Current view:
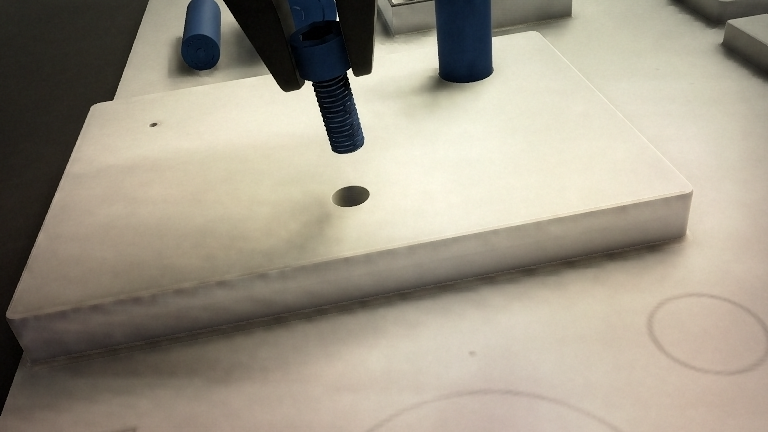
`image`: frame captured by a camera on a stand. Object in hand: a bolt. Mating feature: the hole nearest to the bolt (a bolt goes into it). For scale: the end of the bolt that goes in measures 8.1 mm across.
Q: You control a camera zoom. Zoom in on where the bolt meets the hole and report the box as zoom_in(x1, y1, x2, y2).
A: zoom_in(240, 0, 530, 290)
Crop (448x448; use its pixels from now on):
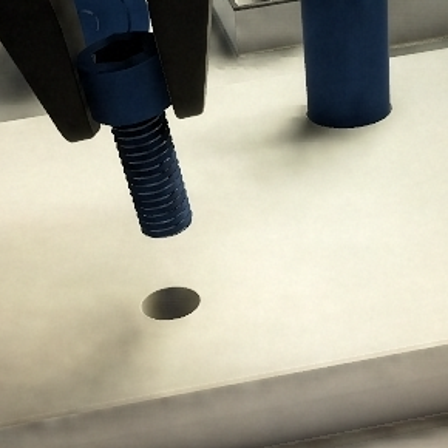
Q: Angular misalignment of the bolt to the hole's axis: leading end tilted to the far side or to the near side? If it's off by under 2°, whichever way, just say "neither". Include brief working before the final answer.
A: If it were straight, the bolt would be seen about 61° from end-on
It's seen about 58° from end-on
Its top leans 61 - 58 = 3° to the near side, so its leading end points to the far side
Answer: far side
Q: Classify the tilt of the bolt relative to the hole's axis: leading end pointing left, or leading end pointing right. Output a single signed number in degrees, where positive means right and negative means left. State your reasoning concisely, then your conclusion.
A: Leading end at (167, 224)
20 mm back along its center line: (134, 107)
If it were straight, that would be at (148, 100)
The difference has a component of 14.8 px left
At about 7.13 px/mm, that's 14.8 / 7.13 = 2.1 mm
Its top leans asin(2.1 / 20) = 6° that way, so its leading end points right
Answer: 6
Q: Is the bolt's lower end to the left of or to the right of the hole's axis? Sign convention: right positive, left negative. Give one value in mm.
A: 1.4
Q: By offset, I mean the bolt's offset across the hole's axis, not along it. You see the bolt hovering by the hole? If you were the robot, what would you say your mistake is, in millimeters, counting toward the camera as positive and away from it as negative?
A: -4.1 mm
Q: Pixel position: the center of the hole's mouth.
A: (170, 302)
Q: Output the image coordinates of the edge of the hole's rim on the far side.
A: (168, 287)
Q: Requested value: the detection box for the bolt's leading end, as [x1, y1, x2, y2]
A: [141, 209, 193, 240]
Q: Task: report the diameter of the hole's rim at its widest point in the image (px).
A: 58 px
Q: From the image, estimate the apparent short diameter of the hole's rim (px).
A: 31 px
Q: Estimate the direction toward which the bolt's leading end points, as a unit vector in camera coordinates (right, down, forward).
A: [0.20, 0.76, 0.61]
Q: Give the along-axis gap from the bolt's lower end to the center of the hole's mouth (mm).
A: 11.3 mm
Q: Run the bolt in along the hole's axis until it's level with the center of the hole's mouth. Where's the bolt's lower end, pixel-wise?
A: (177, 287)
